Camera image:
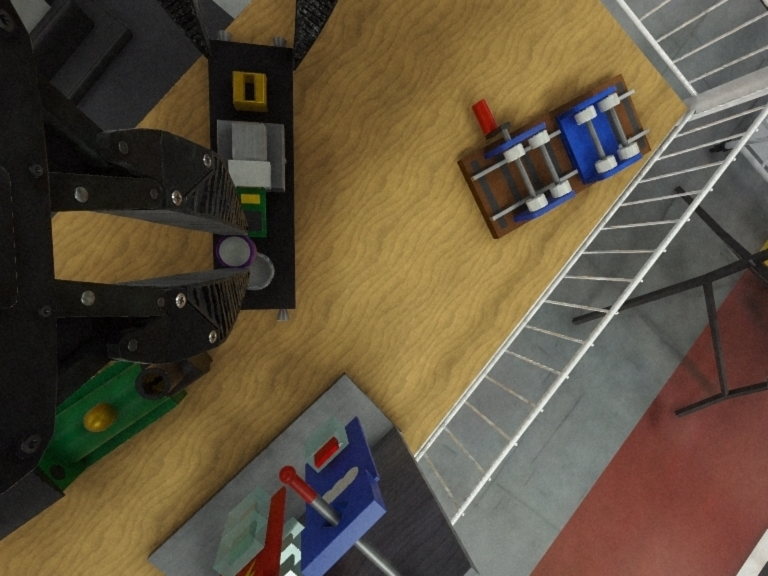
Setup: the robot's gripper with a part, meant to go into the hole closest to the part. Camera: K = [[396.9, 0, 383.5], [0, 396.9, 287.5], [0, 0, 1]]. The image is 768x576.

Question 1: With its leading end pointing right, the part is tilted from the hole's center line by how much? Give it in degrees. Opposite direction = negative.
2.3
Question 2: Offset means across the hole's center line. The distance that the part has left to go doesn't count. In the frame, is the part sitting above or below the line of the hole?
Above
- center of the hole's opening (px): (253, 271)
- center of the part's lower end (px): (238, 251)
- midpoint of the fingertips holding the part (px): (239, 251)
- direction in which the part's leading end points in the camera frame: [-0.16, -0.08, 0.98]
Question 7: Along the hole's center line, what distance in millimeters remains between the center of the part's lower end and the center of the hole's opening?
Unclear when looking along the axis: probably 11 to 37 mm. A side view would help.
